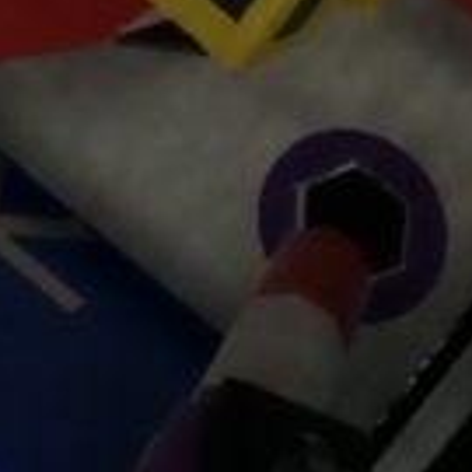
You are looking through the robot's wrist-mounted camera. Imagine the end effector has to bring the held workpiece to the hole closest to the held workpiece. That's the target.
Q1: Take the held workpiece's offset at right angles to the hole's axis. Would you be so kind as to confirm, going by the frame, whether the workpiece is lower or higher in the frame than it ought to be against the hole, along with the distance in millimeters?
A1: Lower, 3.1 mm
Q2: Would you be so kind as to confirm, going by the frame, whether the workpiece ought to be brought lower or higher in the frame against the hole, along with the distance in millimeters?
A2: Higher, 3.1 mm
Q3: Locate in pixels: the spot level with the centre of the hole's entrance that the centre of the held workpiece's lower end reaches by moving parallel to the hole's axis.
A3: (337, 244)
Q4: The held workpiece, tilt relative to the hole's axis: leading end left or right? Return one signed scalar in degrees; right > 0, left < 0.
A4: -9.5
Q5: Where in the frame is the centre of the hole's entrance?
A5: (350, 228)
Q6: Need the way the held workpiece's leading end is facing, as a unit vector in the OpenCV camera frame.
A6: [0.21, -0.35, 0.91]
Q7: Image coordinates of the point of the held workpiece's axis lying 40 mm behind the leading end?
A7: (274, 372)
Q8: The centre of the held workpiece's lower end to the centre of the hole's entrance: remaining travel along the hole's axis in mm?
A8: 2.1 mm
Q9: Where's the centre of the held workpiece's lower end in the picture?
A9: (333, 248)
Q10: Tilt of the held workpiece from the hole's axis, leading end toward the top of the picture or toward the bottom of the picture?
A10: Up
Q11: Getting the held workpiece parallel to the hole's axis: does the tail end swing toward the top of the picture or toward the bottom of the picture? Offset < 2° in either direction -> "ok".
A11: Up
